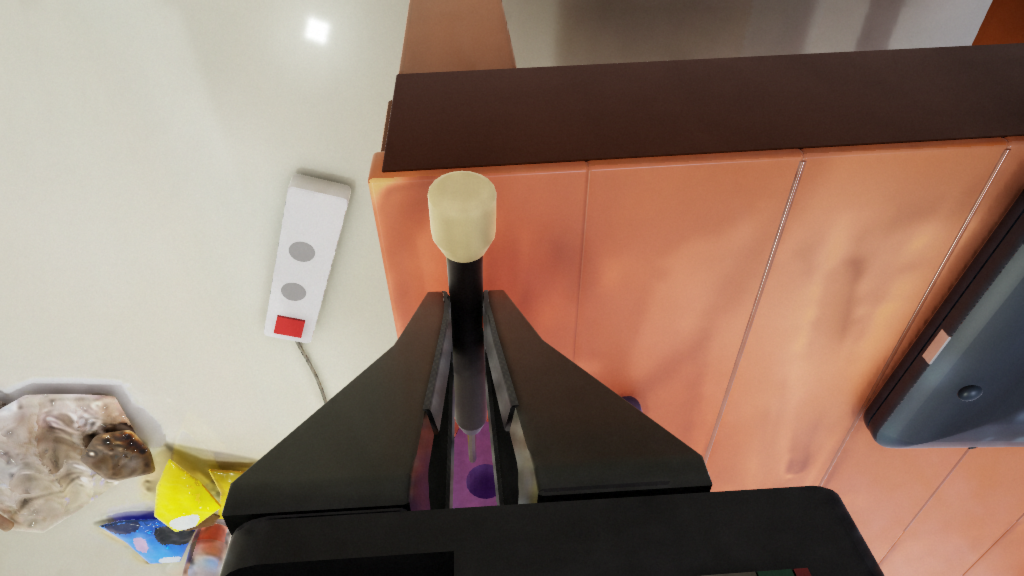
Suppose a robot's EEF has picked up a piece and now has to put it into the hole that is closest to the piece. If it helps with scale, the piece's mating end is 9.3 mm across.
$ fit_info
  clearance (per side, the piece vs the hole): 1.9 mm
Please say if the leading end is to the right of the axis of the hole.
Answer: No
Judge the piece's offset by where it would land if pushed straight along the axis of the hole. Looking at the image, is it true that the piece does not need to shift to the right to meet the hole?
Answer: No
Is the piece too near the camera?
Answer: Yes
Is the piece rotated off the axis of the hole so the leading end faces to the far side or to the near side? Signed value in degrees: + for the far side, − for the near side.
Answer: +8
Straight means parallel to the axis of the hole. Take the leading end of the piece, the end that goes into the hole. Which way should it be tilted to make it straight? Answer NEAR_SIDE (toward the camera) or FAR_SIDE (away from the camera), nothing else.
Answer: NEAR_SIDE
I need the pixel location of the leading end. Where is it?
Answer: (472, 462)
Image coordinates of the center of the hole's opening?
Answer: (485, 481)
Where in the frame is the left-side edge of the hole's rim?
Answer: (465, 481)
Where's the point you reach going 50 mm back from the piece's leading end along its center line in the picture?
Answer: (469, 374)
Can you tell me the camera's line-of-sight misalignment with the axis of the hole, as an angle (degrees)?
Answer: 32°
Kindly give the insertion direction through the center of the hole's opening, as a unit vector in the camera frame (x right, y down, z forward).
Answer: [-0.02, 0.76, 0.65]
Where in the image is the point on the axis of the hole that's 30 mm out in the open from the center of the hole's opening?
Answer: (485, 425)
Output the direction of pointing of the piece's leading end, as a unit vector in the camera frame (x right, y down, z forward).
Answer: [-0.03, 0.66, 0.75]
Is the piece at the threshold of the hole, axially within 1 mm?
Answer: No
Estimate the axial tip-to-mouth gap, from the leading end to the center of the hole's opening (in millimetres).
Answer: 14.1 mm
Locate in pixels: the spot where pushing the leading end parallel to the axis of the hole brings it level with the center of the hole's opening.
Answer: (473, 487)
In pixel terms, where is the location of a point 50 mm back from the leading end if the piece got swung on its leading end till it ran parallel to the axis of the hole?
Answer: (469, 353)
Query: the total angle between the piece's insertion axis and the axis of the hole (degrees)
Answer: 8°
